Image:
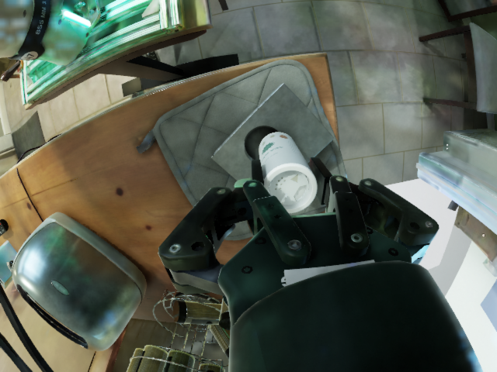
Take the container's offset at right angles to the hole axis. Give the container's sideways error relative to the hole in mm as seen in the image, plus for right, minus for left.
+14.6 mm

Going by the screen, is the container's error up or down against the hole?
The error is down on the screen.

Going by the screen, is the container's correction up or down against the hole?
The correction is up on the screen.

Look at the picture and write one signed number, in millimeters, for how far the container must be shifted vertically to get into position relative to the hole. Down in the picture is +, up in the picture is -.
-3.4 mm

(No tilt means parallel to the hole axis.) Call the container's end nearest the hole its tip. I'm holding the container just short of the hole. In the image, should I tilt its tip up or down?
Down

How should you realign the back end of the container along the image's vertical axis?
Tilt it up

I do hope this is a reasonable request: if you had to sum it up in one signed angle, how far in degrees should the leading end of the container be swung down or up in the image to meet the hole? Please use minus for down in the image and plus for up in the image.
-5°
